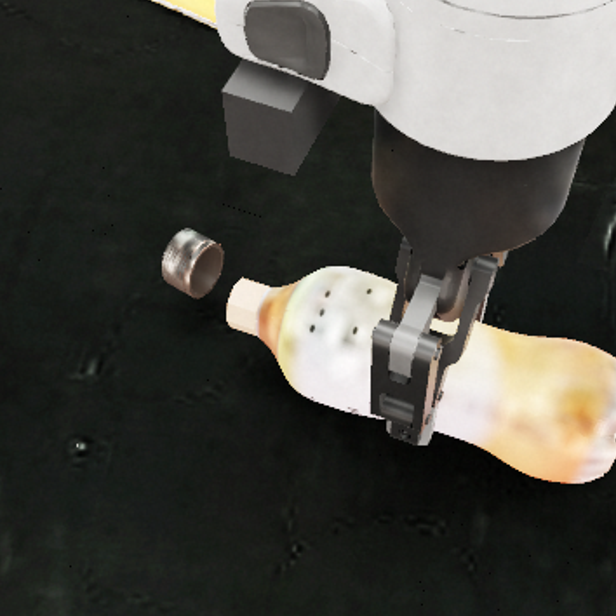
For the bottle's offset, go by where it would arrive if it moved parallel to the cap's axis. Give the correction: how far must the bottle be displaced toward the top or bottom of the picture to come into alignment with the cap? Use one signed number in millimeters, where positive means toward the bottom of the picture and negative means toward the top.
-6.7 mm
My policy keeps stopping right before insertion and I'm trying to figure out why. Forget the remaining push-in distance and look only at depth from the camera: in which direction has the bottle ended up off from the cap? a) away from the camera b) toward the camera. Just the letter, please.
b
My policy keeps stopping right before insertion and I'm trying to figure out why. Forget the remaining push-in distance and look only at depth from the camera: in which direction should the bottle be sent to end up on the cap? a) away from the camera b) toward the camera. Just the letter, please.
a
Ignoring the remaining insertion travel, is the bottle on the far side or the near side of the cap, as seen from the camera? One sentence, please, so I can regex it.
It is on the near side.
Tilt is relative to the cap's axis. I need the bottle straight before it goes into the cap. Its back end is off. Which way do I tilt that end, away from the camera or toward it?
Toward the camera.
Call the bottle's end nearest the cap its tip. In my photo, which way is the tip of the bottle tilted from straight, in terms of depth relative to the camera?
Toward the camera
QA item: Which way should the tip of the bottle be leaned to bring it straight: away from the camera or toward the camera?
The tip should be leaned 6° away from the camera.
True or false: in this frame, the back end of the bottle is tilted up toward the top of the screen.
True
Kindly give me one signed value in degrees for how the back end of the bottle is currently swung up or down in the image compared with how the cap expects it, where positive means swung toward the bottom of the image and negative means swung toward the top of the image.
-10°
